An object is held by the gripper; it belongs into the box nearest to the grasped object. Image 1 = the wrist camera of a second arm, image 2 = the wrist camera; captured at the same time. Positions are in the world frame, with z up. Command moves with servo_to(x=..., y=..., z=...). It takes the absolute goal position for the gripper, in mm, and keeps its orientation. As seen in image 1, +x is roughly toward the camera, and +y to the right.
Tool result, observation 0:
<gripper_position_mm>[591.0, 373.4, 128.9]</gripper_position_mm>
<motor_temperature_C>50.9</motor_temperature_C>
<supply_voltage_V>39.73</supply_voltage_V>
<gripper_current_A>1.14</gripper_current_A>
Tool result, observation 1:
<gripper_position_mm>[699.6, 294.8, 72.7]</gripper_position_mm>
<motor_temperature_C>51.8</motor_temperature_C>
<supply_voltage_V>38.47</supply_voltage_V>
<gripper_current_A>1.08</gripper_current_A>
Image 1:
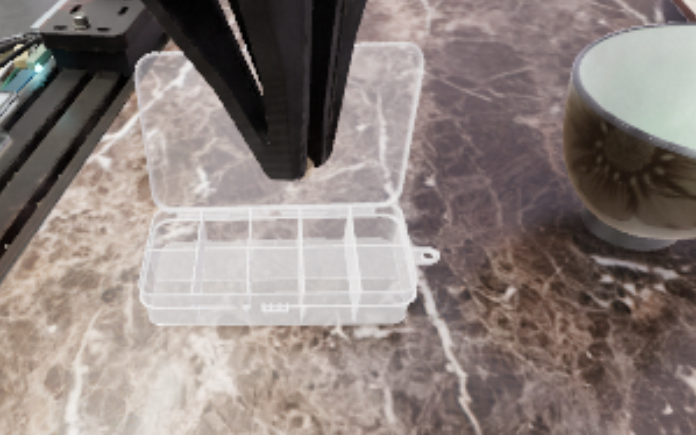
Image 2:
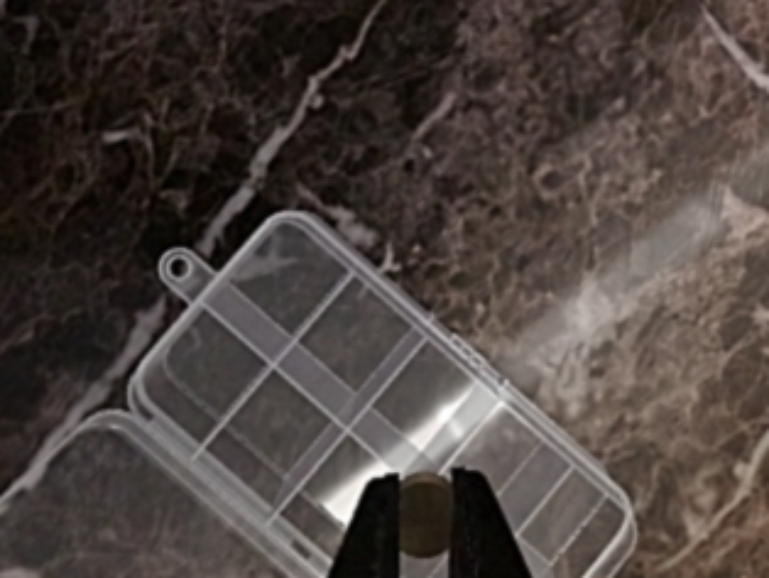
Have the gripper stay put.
servo_to(x=699.6, y=294.8, z=72.7)
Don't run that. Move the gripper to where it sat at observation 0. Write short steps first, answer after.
Now at [699.6, 294.8, 72.7]
Move by [-108.6, 78.6, 56.2]
x: 699.6 - 108.6 = 591.0
y: 294.8 + 78.6 = 373.4
z: 72.7 + 56.2 = 128.9
Answer: servo_to(x=591.0, y=373.4, z=128.9)
